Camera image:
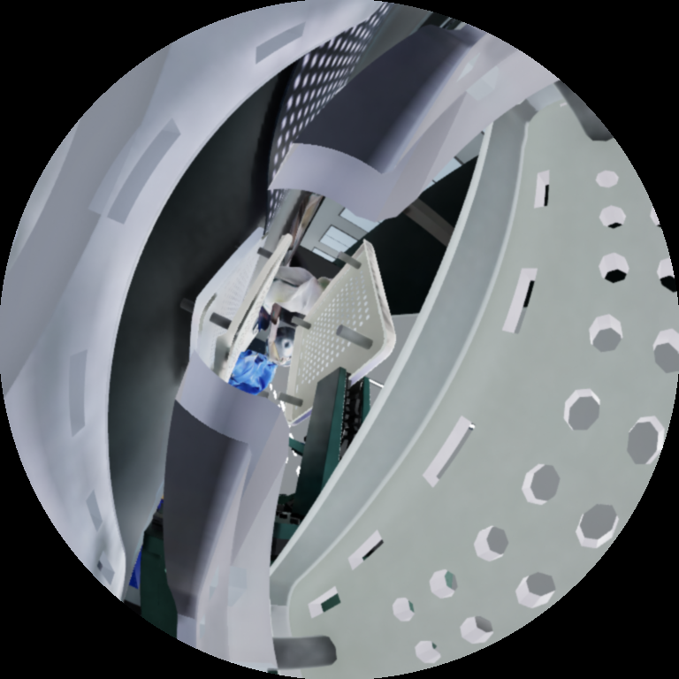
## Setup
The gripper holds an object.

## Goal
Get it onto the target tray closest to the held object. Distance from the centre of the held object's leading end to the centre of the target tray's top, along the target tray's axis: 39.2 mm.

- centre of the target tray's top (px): (251, 320)
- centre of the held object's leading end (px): (308, 322)
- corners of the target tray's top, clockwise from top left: (296, 231), (258, 314), (219, 404), (236, 335)
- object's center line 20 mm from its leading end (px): (331, 333)
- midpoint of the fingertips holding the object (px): (342, 381)
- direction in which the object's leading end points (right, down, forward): [-0.83, -0.38, -0.41]
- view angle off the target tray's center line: 87 degrees
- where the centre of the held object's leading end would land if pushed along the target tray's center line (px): (259, 299)
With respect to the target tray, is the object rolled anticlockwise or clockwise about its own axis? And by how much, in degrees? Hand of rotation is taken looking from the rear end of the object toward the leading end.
clockwise, 6 degrees
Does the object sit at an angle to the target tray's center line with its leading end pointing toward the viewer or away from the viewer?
toward
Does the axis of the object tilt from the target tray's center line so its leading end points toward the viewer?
yes
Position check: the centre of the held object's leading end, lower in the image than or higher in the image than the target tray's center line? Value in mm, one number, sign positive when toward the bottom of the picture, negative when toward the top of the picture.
-17
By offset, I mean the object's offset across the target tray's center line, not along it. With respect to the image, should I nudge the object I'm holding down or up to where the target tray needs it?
down
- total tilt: 5 degrees
